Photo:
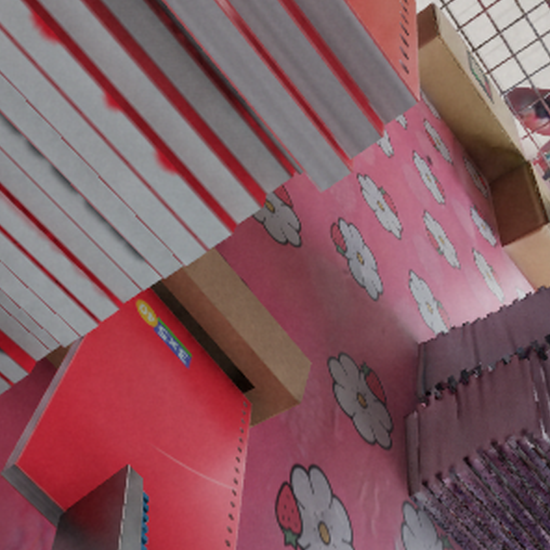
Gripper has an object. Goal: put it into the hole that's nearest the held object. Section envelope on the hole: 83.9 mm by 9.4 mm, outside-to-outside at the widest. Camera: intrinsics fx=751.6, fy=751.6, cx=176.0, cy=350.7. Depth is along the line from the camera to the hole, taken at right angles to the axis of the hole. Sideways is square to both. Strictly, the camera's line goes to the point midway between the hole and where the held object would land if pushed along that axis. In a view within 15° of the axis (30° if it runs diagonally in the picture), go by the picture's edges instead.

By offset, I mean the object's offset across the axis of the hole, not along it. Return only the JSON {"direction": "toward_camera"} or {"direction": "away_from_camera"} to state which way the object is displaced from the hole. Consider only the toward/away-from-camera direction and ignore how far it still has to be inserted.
{"direction": "away_from_camera"}
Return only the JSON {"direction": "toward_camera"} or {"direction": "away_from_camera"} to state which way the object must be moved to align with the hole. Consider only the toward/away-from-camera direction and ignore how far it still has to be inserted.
{"direction": "toward_camera"}
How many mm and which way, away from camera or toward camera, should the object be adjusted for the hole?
5.1 mm toward the camera.
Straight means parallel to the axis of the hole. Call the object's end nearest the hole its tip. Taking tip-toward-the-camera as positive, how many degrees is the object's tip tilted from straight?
-9 degrees
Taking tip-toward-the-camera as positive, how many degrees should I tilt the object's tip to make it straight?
9 degrees
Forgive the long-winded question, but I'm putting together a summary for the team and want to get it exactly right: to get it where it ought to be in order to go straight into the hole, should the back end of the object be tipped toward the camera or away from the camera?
Away
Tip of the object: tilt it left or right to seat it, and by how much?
Right by 5°
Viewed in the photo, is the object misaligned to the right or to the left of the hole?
Right
